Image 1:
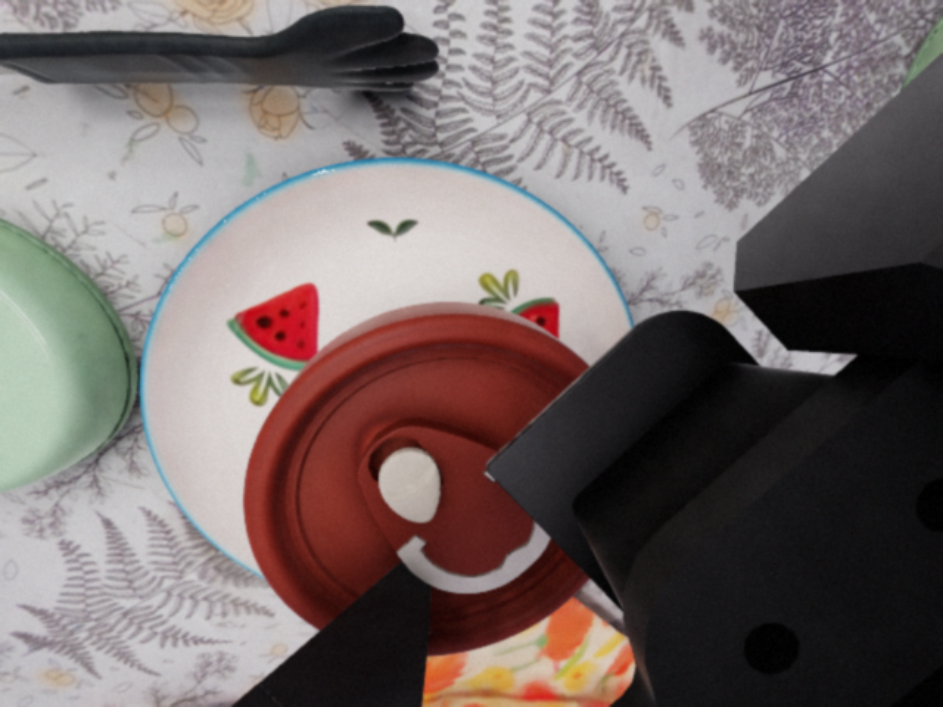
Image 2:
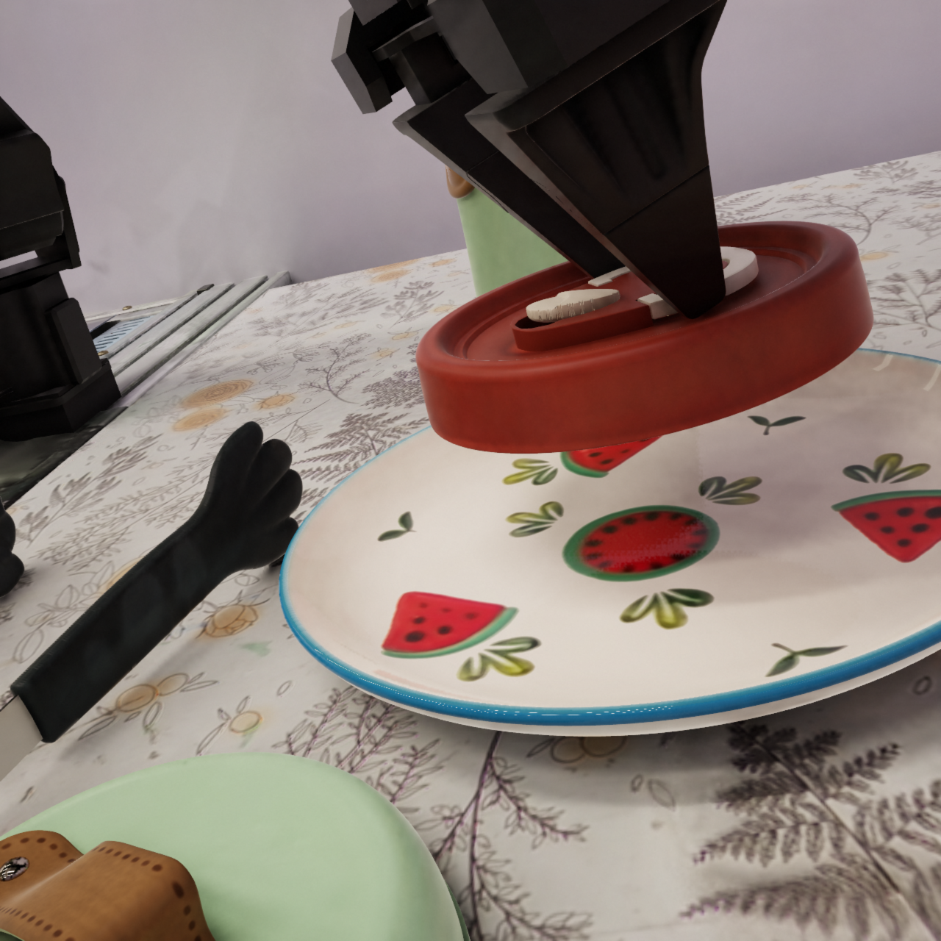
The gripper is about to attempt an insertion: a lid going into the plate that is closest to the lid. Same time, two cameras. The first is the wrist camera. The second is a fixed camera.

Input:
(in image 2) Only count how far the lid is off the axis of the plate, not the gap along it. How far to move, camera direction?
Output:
8.5 mm toward the camera.
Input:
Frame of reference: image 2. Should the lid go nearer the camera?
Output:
Yes
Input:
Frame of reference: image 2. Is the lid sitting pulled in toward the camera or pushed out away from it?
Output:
Pushed out away from the camera, 8.5 mm.
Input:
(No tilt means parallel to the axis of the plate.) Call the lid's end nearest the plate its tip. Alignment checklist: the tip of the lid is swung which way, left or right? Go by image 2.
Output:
right
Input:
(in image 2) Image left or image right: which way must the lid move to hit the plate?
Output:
Image left
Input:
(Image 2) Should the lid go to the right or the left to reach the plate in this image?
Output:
The left
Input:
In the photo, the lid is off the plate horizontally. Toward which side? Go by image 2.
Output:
The right side
